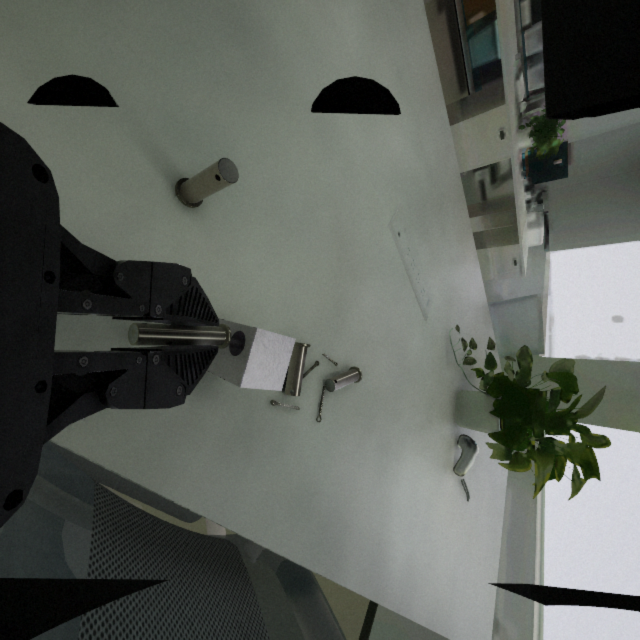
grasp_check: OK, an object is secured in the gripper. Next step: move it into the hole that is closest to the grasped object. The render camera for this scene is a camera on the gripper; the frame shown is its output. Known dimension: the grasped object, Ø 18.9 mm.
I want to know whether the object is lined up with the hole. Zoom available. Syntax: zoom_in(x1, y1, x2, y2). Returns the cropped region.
zoom_in(130, 260, 280, 410)
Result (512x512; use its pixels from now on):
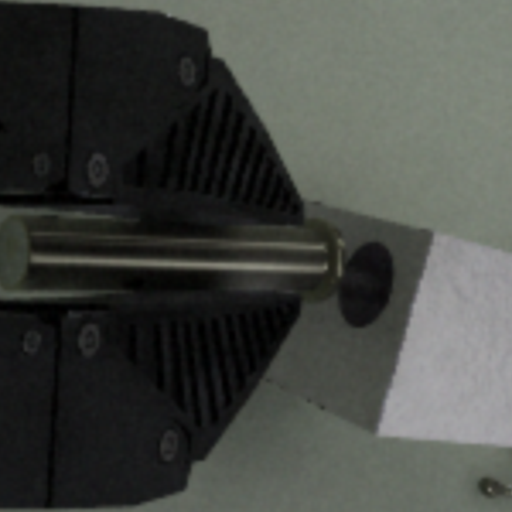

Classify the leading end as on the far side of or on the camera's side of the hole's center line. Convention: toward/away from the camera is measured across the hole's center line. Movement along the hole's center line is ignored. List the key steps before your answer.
Leading end at (319, 260), hole at (365, 284)
Gap along the axis ≈ 10.4 mm
Pushed straight in, it lands at (358, 269)
Its miss has a component of 10.6 px away from the camera
Scale that way ≈ 2.59 px/mm
Offset = 10.6 / 2.59 = 4.1 mm
So: Far side

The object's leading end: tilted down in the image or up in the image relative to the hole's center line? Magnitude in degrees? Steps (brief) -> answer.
Leading end at (319, 260)
50 mm back along its center line: (90, 254)
If it were straight, that would be at (87, 206)
The difference has a component of 45.9 px down in the image
At about 5.54 px/mm, that's 45.9 / 5.54 = 8.3 mm
Its tail end leans asin(8.3 / 50) = 10° that way, so its leading end points up in the image
So: Up, 10 degrees

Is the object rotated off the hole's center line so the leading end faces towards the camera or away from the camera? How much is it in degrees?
Away, 6 degrees

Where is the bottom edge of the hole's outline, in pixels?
(354, 327)

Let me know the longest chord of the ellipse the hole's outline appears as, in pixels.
88 px

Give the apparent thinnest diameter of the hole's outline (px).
52 px

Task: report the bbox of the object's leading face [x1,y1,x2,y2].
[292, 217, 347, 302]

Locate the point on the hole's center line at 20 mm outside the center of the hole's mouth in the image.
(287, 267)

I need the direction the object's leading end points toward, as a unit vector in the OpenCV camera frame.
[0.56, 0.06, 0.82]
